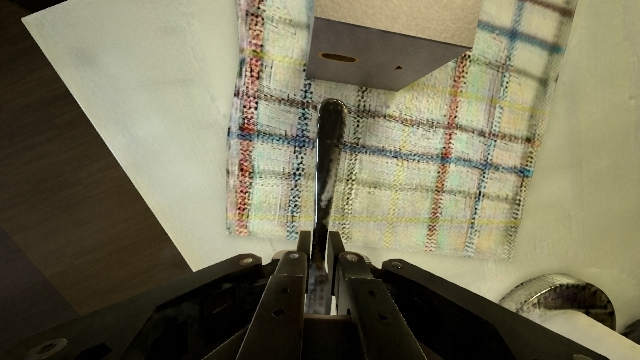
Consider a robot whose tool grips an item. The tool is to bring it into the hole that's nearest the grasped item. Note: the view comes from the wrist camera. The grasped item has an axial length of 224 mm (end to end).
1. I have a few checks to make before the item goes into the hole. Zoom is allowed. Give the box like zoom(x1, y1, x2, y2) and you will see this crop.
zoom(210, 20, 420, 230)
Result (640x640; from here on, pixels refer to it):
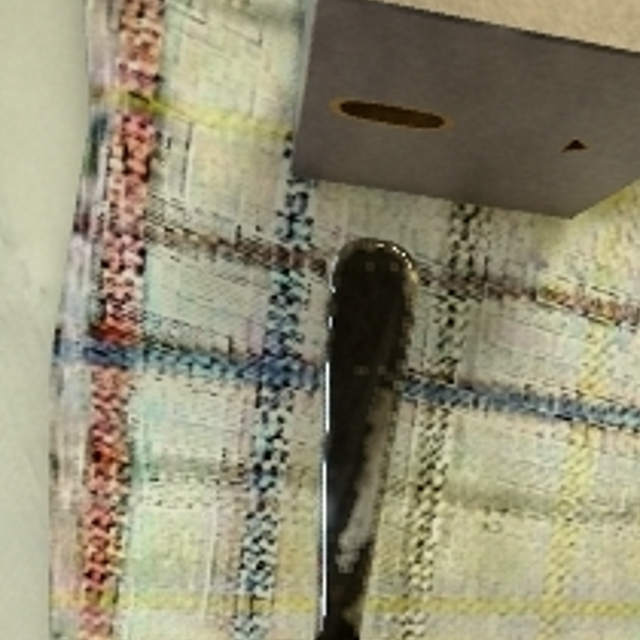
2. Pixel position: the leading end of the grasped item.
(377, 239)
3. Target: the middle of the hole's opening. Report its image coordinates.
(392, 115)
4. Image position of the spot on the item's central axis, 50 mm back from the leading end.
(353, 482)
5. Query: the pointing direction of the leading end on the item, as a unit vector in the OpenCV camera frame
[0.10, -0.99, -0.12]
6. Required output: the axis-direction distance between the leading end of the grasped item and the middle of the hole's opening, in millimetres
22 mm
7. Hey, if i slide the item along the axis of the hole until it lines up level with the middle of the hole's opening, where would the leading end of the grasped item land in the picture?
(389, 122)
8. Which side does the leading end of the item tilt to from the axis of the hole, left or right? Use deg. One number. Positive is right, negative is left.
0
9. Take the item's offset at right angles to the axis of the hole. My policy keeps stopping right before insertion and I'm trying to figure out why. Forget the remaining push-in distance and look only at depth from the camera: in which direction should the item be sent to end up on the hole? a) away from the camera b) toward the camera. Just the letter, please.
b
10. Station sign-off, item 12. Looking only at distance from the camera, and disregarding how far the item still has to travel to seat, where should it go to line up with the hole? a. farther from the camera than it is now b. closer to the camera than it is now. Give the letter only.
b
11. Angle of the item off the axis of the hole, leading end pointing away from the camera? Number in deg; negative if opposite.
+1
